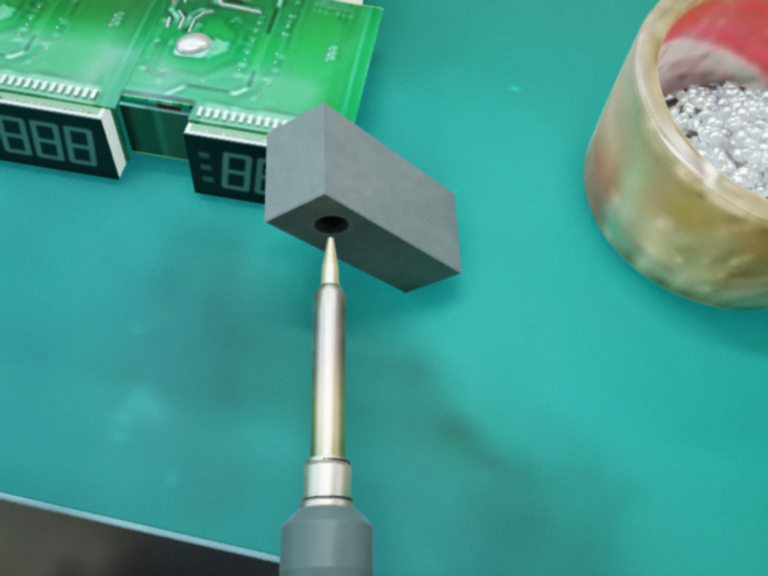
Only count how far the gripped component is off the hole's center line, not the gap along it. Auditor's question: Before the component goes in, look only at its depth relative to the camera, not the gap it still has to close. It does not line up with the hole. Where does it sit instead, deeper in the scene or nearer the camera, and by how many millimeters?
Nearer the camera, 5 mm
